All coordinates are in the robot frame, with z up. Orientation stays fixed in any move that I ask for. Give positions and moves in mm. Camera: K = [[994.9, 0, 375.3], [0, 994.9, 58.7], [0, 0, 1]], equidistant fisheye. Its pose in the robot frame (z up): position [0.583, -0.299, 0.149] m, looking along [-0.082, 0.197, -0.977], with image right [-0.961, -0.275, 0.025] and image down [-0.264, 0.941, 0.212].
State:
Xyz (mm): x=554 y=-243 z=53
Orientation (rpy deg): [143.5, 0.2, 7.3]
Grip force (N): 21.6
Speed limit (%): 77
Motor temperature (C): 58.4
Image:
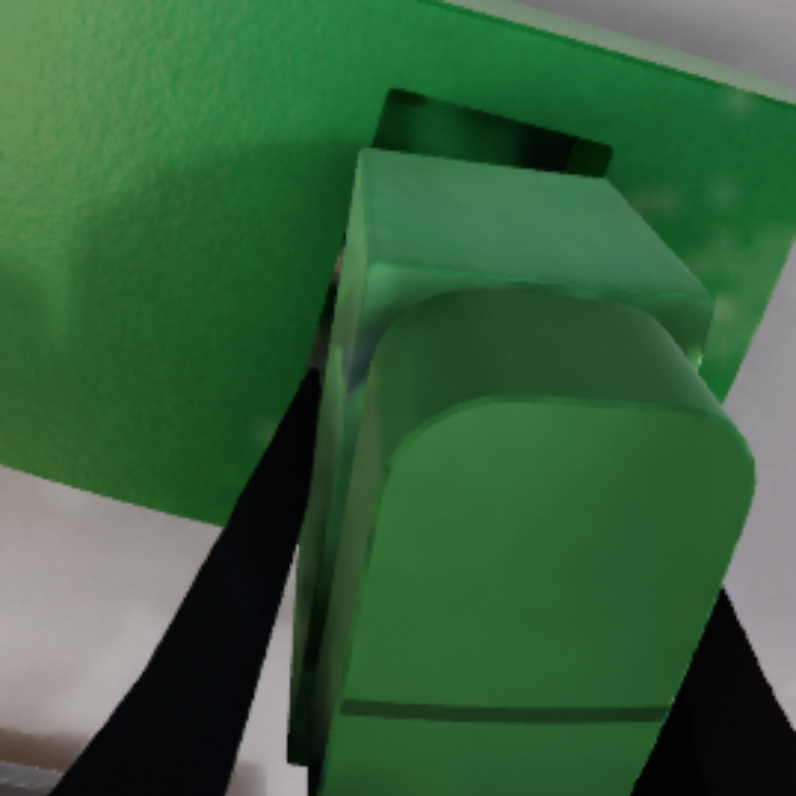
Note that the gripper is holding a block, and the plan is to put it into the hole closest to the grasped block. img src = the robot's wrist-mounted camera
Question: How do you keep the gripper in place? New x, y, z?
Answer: x=554 y=-243 z=53
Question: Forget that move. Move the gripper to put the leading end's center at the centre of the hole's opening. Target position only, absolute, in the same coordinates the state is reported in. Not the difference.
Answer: x=555 y=-245 z=38
